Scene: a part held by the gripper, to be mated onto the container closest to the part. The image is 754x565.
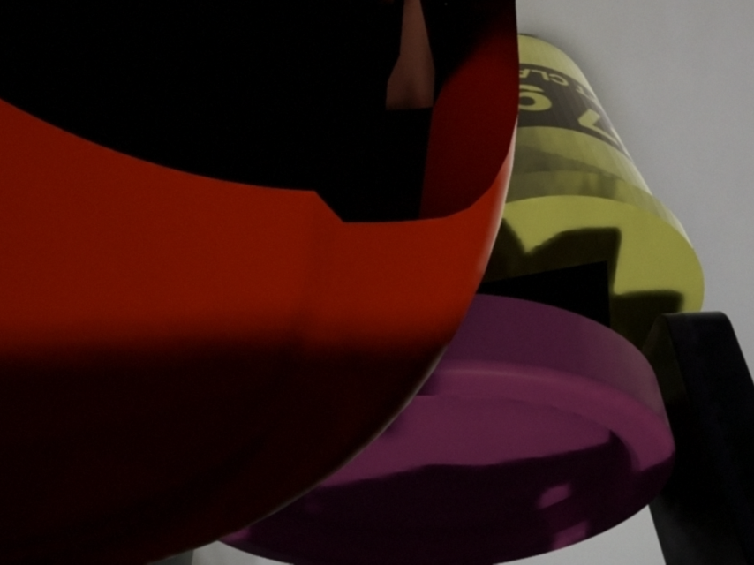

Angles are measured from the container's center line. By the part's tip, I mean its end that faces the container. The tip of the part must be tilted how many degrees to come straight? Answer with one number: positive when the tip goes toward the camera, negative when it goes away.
-8°
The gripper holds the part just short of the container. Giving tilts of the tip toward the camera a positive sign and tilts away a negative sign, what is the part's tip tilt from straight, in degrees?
+8°
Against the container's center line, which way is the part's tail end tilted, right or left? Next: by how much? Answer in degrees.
Left, 2°
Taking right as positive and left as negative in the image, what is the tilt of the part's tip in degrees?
2°
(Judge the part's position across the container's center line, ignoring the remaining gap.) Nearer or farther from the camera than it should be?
nearer
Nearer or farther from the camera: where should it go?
farther
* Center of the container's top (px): (539, 321)
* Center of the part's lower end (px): (419, 430)
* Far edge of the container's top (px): (546, 415)
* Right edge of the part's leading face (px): (657, 404)
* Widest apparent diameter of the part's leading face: 482 px
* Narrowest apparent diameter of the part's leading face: 221 px
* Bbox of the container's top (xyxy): [376, 195, 705, 417]
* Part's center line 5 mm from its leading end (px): (421, 475)
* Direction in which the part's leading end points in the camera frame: [-0.05, -0.76, 0.65]
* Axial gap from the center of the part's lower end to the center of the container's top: 23.3 mm
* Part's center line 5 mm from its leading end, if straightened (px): (422, 472)
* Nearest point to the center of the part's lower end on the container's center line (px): (574, 471)
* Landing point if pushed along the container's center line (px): (409, 276)
